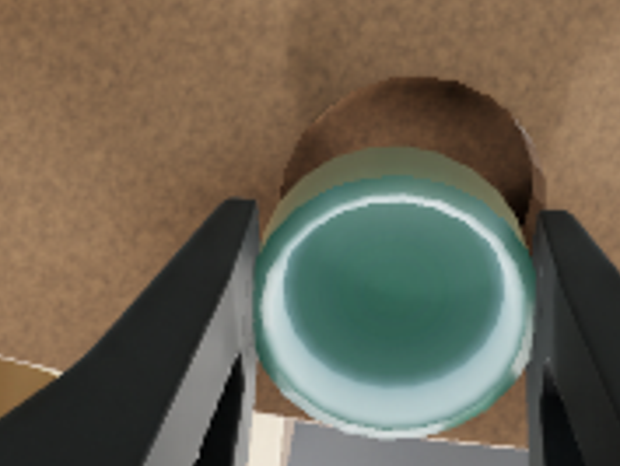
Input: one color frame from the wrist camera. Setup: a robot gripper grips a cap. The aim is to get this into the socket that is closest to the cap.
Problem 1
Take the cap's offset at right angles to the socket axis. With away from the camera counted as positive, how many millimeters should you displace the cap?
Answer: -3 mm

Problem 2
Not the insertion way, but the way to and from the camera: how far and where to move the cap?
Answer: 3 mm closer to the camera

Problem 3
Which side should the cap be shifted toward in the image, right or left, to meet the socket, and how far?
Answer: Right, 4 mm

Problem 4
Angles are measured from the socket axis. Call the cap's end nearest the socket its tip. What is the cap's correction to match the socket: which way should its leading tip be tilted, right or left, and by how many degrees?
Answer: Left, 5 degrees

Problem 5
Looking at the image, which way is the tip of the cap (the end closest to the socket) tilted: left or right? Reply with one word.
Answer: right
